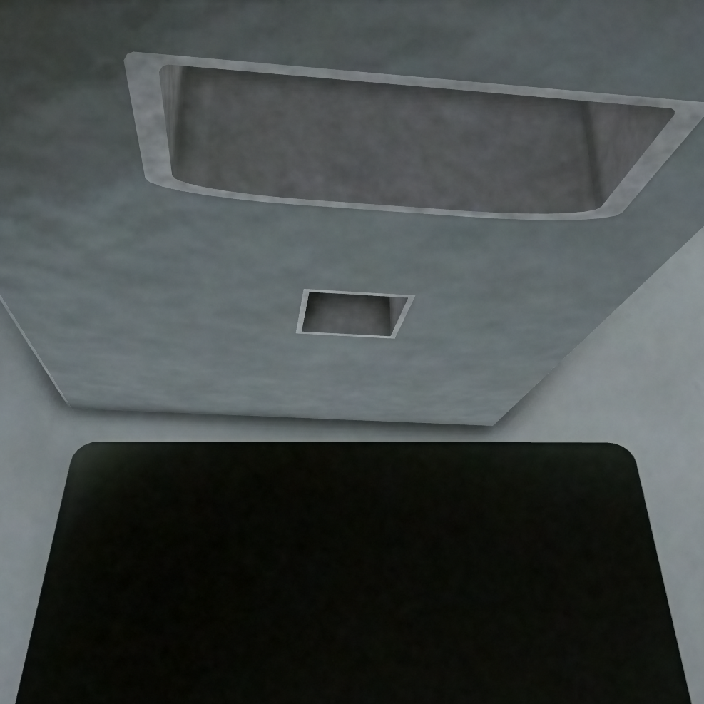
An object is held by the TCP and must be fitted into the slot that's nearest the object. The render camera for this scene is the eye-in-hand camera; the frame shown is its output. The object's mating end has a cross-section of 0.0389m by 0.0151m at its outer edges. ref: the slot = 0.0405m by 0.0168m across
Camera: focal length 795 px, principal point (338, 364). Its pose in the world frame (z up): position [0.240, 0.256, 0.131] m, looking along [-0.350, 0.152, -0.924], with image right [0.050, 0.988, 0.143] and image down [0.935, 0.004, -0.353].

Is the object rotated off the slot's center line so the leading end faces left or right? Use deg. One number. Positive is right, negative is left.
0
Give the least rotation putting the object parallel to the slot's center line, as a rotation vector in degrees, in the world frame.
[1, 13, 2]
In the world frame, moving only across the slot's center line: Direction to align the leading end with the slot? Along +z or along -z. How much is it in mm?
3.3 mm +z
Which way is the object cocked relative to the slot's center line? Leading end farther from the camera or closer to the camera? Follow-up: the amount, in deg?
13° farther
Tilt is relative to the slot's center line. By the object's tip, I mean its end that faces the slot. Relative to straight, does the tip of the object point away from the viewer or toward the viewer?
away
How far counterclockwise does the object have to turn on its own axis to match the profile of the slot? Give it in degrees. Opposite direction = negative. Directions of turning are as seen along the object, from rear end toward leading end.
-9
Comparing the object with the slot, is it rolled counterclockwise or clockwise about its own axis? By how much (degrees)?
9° counterclockwise
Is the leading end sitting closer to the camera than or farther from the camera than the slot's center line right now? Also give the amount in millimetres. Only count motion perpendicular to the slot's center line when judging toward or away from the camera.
2.4 mm farther
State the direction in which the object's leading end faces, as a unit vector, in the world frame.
[-0.97, 0.10, -0.23]
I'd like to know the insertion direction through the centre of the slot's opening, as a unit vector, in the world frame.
[-1.00, 0.06, 0.00]
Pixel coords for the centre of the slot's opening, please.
(405, 152)
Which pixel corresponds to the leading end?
(351, 484)
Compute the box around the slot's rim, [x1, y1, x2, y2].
[157, 62, 678, 219]
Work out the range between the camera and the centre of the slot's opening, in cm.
7.1 cm
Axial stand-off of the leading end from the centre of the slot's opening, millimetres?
28.4 mm
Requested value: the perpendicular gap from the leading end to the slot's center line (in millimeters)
5.3
